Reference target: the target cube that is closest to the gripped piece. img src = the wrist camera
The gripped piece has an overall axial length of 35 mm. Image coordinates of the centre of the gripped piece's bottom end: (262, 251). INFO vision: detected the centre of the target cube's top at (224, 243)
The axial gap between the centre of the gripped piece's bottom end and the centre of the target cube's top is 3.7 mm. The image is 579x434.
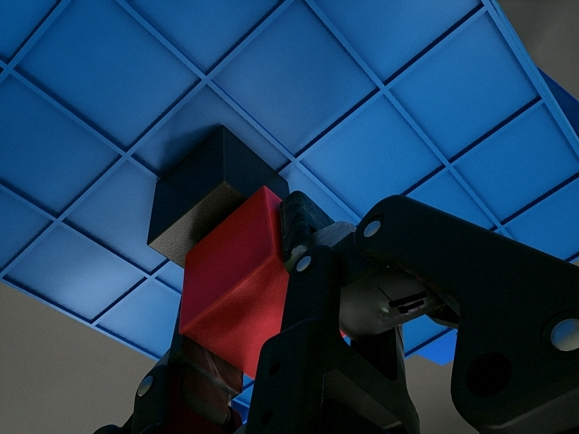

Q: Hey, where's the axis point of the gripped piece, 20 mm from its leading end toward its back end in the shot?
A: (267, 292)

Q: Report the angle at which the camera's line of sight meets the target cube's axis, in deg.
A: 41

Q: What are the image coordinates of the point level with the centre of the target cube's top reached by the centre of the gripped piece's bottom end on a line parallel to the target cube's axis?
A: (262, 243)

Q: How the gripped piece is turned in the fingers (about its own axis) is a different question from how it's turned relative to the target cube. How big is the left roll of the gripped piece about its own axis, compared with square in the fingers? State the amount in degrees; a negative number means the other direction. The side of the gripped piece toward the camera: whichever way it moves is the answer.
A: 0

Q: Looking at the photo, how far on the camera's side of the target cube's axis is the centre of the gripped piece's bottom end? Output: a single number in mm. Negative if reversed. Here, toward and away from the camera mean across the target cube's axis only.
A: -1.3

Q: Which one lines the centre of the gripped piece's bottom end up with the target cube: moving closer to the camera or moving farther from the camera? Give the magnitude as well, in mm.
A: 1.3 mm closer

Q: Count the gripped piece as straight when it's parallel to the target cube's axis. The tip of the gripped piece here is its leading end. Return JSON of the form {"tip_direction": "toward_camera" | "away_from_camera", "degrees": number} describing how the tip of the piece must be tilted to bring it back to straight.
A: {"tip_direction": "toward_camera", "degrees": 6}

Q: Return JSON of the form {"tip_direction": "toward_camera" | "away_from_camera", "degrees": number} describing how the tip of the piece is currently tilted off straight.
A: {"tip_direction": "away_from_camera", "degrees": 6}
